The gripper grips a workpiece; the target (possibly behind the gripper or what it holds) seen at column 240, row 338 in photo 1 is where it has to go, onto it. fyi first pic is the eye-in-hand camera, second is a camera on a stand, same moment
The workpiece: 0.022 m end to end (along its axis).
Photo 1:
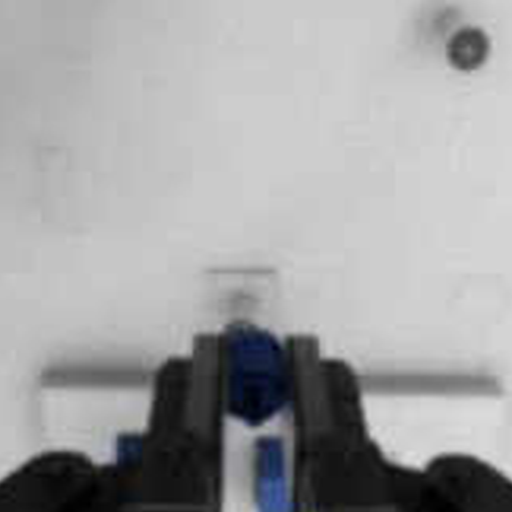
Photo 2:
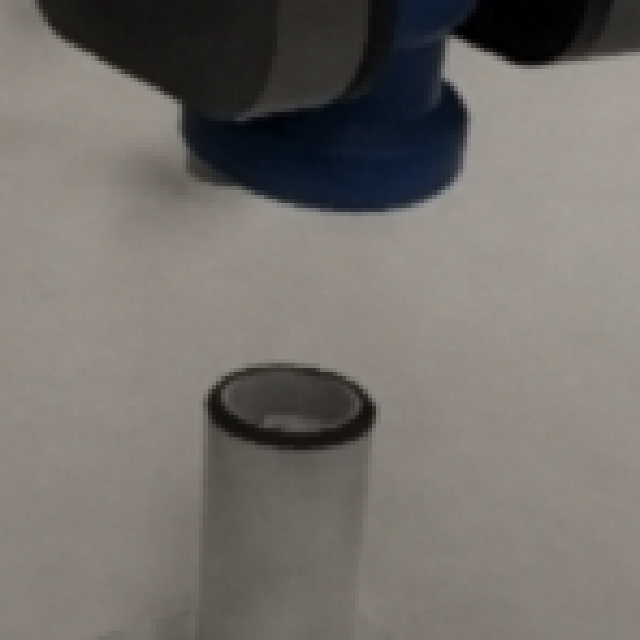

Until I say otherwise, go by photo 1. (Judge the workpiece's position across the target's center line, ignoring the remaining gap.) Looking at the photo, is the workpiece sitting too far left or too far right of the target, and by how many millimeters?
Too far right, 2.8 mm
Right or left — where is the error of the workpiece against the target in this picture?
Right
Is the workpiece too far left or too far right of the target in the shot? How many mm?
Right, 2.8 mm
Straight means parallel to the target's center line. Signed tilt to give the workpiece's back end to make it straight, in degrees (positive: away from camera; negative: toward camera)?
-6°
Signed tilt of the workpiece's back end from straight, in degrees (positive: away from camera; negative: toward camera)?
+6°
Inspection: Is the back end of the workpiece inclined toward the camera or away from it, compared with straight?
The back end is inclined 6° away from the camera.
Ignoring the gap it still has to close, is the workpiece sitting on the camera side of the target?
Yes
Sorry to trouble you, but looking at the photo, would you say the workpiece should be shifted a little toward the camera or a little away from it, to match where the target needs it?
away
